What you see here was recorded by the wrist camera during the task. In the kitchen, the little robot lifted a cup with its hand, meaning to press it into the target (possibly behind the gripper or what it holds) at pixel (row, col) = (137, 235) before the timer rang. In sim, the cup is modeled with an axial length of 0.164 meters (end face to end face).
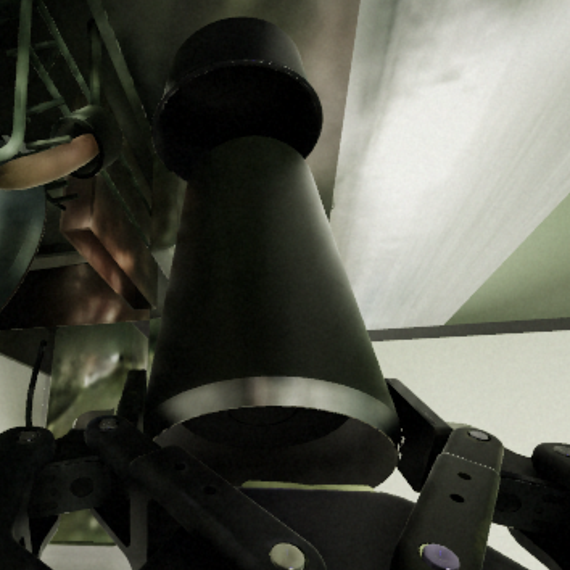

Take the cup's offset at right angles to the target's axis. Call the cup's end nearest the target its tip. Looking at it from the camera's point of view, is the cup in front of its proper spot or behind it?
behind
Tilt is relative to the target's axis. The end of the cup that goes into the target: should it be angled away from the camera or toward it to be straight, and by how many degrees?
Toward the camera, 22.9°
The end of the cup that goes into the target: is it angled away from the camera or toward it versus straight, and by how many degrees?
Away from the camera, 22.9°
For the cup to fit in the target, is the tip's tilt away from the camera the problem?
Yes
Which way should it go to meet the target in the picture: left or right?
Left
